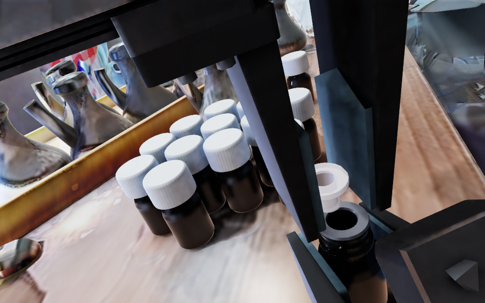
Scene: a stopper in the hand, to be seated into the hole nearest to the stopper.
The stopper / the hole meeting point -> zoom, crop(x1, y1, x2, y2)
crop(280, 160, 380, 260)
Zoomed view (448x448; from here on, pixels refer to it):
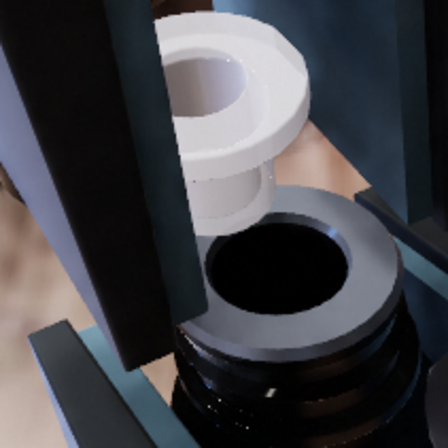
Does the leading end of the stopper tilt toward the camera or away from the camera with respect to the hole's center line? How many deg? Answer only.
away, 5°
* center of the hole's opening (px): [277, 262]
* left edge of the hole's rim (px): [208, 271]
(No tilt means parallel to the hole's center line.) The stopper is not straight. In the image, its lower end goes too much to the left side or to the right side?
left
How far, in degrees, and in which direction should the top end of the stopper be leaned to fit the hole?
2° to the left
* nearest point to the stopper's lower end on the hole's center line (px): [267, 214]
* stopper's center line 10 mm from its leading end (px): [197, 103]
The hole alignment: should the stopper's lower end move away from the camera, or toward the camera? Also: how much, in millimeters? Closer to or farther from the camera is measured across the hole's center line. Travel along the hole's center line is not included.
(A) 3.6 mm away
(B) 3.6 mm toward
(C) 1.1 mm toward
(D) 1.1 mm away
B
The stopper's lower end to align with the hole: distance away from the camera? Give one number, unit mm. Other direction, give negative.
-3.6
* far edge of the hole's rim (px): [266, 216]
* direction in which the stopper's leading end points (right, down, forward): [0.28, 0.79, 0.55]
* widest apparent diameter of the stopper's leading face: 126 px
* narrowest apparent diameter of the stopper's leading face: 90 px
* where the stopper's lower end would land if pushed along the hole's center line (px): [223, 238]
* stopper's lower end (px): [212, 191]
